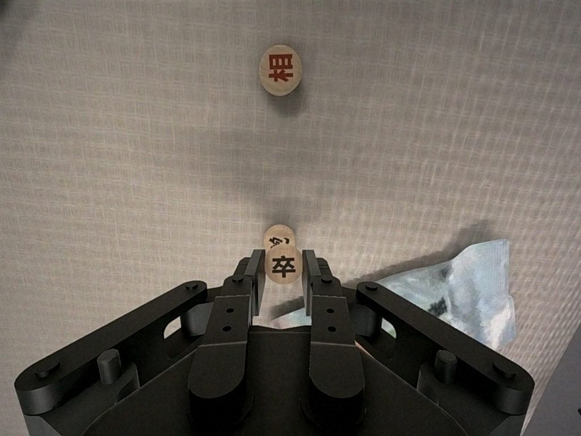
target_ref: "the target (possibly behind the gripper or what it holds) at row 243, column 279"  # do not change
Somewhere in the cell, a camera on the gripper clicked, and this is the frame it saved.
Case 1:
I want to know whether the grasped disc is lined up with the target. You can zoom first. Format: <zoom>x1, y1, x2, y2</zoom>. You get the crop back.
<zoom>240, 190, 340, 290</zoom>
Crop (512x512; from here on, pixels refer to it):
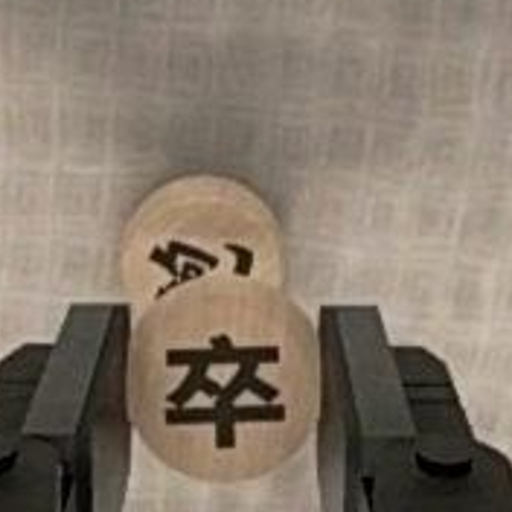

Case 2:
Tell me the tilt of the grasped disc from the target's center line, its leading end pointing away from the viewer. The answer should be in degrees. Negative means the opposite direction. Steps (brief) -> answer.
Leading end at x=225, y=362
10 mm back along its center line: x=224, y=389
If it were straight, that would be at x=225, y=405
The difference has a component of 14.4 px toward the viewer
At about 7.49 px/mm, that's 14.4 / 7.49 = 1.9 mm
Its tail end leans asin(1.9 / 10) = 11° that way, so its leading end points away from the viewer
=> 11

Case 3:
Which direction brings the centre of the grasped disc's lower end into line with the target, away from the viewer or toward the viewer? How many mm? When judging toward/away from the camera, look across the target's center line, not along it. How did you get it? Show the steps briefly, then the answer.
Leading end at x=225, y=362, target at x=202, y=273
Gap along the axis ≈ 30.5 mm
Pushed straight on, it lands at x=225, y=258
Its miss has a component of 15.3 px toward the viewer
Scale that way ≈ 6.22 px/mm
Offset = 15.3 / 6.22 = 2.5 mm
=> 2.5 mm away

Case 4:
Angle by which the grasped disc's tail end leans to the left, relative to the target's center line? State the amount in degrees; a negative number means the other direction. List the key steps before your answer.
Leading end at x=225, y=362
10 mm back along its center line: x=224, y=389
If it were straight, that would be at x=225, y=405
The difference has a component of 1.5 px to the left
At about 8.56 px/mm, that's 1.5 / 8.56 = 0.2 mm
Its tail end leans asin(0.2 / 10) = 1° that way, so its leading end points to the right
=> 1
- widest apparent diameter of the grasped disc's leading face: 189 px
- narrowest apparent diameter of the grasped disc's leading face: 181 px
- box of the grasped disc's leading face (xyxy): [130, 270, 319, 452]
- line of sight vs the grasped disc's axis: 18°
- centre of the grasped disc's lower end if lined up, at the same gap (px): x=198, y=379
